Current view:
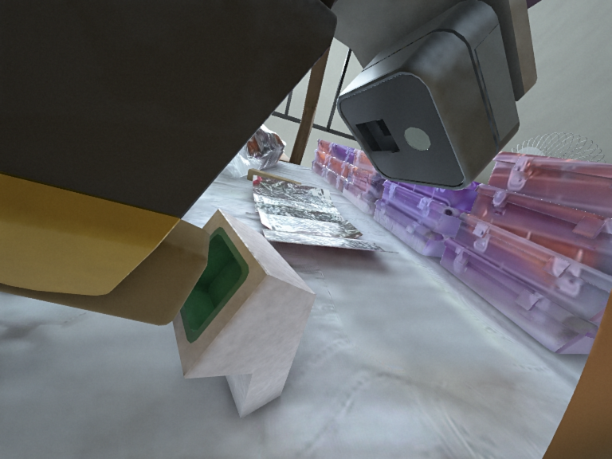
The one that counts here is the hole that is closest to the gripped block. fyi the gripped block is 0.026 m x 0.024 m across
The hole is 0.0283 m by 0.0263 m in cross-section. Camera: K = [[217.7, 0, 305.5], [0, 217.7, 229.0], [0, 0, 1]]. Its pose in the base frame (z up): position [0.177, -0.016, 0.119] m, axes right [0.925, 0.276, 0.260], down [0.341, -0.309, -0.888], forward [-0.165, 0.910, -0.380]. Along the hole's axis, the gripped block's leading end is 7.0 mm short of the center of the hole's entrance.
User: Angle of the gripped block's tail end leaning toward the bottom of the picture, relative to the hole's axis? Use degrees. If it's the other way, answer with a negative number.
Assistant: -1
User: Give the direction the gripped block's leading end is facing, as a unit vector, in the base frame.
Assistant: [0.78, 0.50, -0.37]
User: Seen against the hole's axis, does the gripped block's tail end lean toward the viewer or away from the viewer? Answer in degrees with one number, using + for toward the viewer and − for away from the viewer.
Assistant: -21
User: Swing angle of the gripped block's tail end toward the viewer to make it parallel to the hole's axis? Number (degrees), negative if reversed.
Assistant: 21
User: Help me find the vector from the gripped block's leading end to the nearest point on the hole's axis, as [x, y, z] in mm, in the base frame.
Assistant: [-3.2, 1.4, -1.2]
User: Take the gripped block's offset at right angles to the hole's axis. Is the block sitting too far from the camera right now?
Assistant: No
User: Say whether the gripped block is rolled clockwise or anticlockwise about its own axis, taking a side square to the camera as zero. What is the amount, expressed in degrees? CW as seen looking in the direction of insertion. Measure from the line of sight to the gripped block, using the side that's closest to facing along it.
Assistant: 28° clockwise
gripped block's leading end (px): [194, 274]
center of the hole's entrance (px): [206, 277]
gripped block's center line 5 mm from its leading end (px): [178, 269]
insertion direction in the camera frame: [0.52, 0.43, 0.74]
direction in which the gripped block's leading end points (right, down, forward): [0.76, 0.44, 0.47]
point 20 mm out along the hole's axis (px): [149, 259]
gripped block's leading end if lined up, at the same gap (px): [189, 271]
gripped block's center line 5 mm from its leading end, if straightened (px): [180, 270]
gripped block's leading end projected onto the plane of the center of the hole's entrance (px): [212, 280]
